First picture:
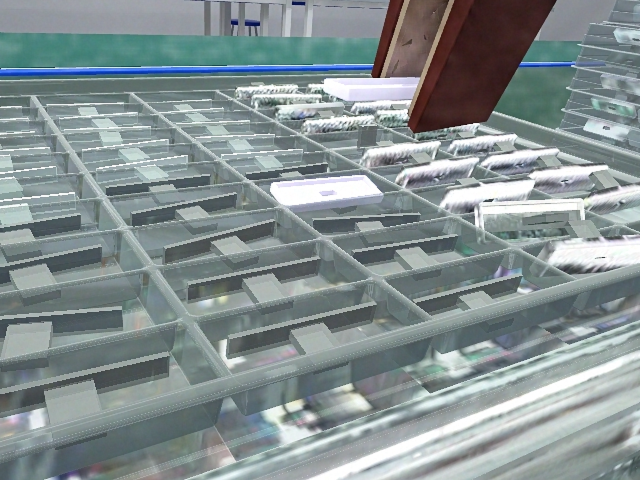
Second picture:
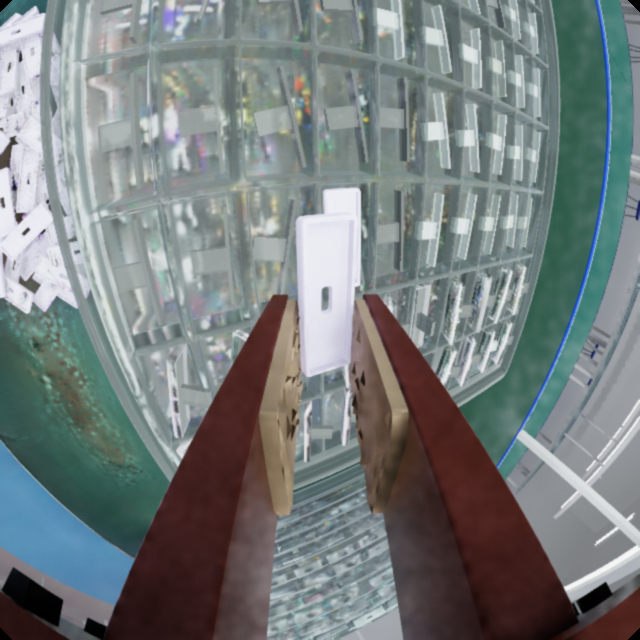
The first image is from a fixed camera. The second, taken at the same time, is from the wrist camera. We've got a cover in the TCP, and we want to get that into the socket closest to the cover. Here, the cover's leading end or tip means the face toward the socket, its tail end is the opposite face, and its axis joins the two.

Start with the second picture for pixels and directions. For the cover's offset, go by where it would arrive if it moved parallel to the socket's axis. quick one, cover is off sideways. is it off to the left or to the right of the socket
to the left
